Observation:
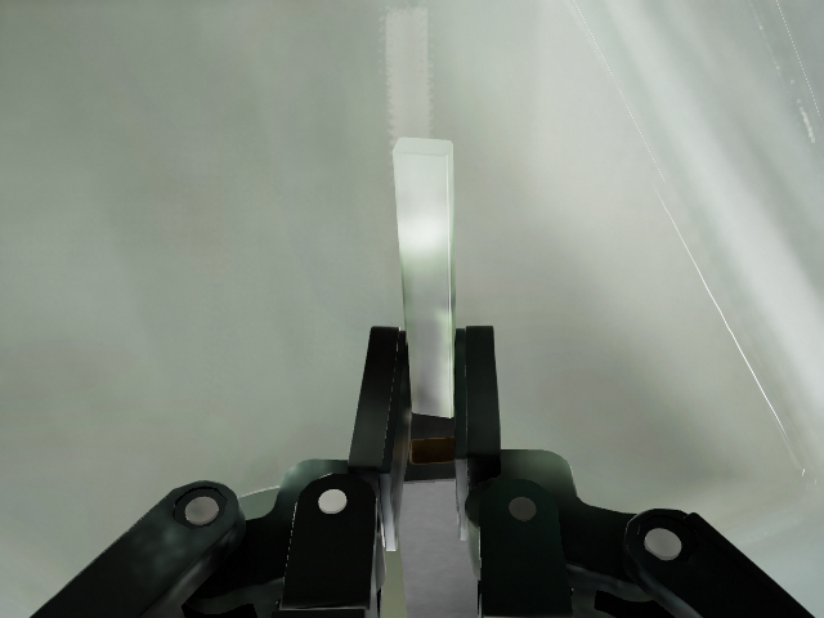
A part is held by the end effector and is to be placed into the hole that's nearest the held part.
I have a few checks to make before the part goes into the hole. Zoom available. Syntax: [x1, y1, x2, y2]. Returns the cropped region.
[280, 220, 540, 480]
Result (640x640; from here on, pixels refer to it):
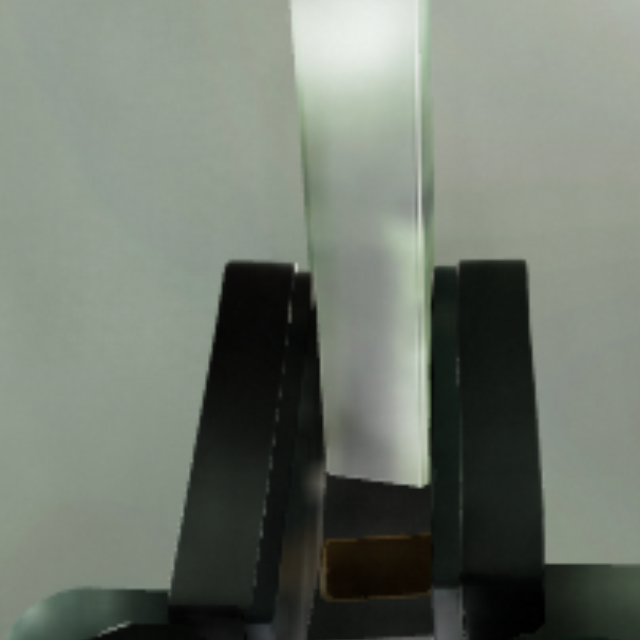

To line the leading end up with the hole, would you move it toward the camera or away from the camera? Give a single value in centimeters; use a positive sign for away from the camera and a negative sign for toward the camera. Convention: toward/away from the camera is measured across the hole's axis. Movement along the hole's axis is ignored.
-0.23

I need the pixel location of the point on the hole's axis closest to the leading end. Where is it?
(383, 481)

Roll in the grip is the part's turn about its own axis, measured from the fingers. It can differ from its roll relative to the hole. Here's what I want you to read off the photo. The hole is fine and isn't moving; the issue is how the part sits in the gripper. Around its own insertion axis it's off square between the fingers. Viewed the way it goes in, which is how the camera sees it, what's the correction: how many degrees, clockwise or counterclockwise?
10.7 degrees counterclockwise

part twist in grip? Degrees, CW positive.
+10.7°

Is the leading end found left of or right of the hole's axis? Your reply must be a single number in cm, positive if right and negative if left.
-0.02

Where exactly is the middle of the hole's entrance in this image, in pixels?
(387, 566)

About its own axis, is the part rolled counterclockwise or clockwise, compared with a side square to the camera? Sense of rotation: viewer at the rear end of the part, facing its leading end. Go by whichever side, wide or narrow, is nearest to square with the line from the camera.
clockwise

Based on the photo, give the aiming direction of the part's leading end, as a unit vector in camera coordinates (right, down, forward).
[0.05, 0.77, 0.63]

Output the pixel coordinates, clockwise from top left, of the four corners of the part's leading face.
(333, 434), (440, 447), (429, 491), (320, 476)

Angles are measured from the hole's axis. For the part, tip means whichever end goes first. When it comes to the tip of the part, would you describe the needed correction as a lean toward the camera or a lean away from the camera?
Toward

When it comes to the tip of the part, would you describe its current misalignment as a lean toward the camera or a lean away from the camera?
Away

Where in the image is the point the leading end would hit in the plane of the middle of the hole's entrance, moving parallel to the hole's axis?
(385, 547)

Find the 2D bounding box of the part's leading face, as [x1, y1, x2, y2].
[320, 434, 440, 491]

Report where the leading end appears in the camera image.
(380, 462)

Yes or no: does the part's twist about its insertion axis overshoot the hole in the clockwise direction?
Yes
